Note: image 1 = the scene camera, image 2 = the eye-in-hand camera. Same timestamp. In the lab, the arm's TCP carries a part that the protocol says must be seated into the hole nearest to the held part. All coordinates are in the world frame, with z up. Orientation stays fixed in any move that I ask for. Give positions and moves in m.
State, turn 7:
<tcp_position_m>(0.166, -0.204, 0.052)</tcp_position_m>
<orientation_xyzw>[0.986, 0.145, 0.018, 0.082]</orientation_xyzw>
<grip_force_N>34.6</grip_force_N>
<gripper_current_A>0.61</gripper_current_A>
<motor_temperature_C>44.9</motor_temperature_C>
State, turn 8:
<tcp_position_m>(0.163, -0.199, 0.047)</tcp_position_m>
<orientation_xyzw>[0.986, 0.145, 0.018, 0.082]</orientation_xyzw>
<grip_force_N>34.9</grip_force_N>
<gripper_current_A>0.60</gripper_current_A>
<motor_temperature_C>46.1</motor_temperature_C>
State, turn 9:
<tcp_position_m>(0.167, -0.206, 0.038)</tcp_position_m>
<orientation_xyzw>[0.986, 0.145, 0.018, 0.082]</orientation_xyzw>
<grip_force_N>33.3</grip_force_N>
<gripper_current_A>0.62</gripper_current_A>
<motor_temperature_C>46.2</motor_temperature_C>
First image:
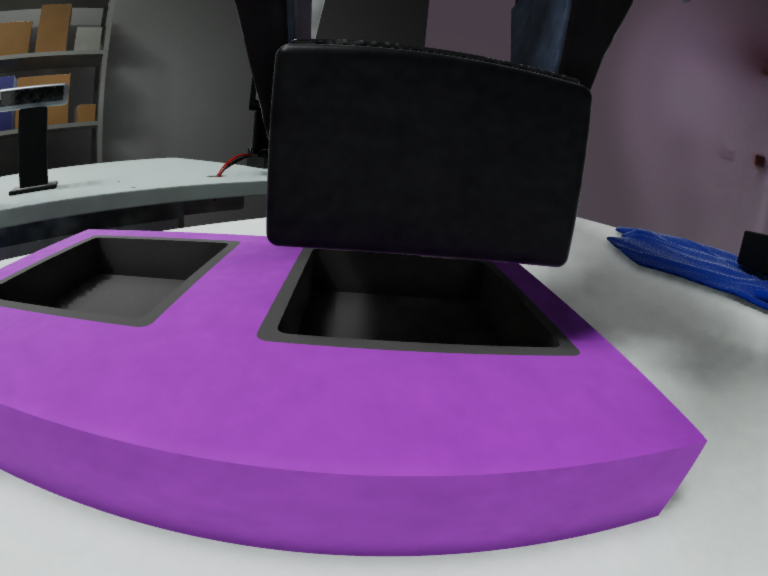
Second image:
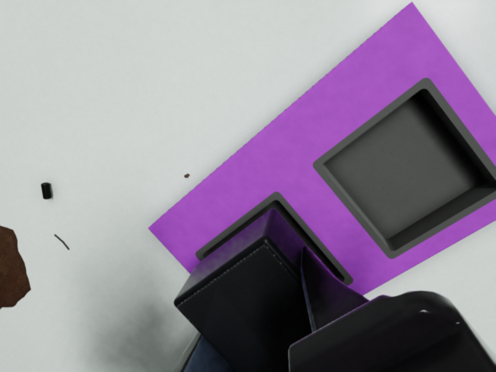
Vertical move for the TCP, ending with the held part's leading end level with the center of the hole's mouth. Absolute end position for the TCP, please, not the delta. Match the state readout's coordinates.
(0.167, -0.206, 0.024)
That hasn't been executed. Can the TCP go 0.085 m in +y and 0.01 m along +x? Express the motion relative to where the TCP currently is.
(0.010, 0.085, 0.000)
